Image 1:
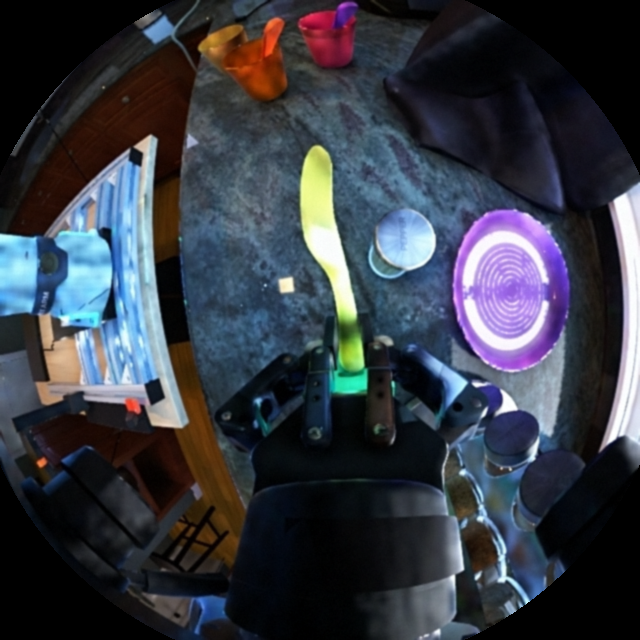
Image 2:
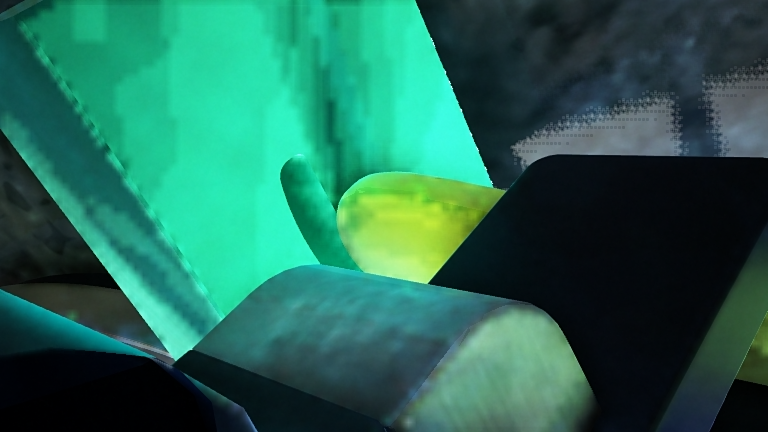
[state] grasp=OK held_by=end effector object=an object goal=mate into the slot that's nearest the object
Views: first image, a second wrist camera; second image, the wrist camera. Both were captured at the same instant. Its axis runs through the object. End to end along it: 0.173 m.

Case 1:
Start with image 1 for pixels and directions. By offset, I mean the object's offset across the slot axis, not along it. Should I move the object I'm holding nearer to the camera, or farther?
I should move it nearer.
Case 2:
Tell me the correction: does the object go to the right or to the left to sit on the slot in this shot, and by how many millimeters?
To the left, 3.8 millimeters
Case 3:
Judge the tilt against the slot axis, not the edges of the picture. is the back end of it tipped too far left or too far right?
left
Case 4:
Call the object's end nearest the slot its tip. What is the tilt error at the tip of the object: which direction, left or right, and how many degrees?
Right, 2°
